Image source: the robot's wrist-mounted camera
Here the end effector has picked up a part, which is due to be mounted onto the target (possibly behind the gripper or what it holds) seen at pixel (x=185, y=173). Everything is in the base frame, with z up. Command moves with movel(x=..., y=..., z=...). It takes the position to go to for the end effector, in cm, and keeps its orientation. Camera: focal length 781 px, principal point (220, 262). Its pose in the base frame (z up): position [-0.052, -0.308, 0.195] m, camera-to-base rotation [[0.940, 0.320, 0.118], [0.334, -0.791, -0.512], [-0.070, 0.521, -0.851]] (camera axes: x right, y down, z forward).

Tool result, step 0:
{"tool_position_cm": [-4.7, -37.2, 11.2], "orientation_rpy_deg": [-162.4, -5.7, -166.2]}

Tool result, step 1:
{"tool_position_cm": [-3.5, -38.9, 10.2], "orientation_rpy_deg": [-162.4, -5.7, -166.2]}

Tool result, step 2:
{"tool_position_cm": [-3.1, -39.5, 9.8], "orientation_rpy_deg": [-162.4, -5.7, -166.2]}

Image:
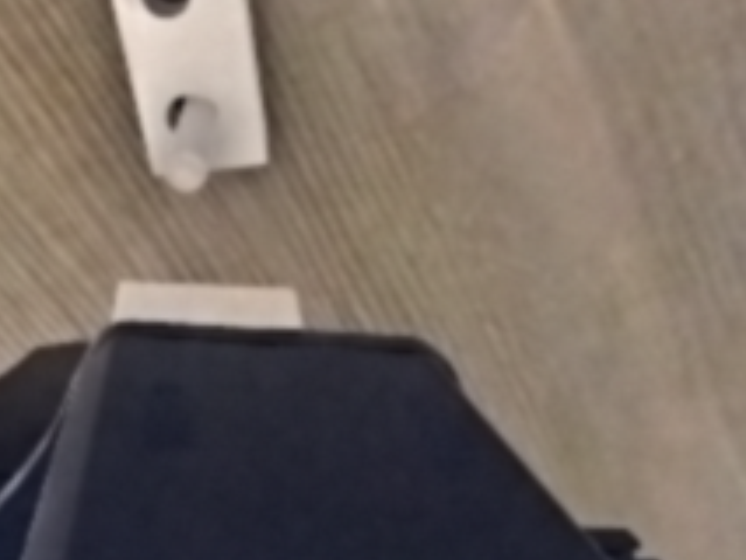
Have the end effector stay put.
movel(x=-3.1, y=-39.5, z=9.8)

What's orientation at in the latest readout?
[-162.4, -5.7, -166.2]
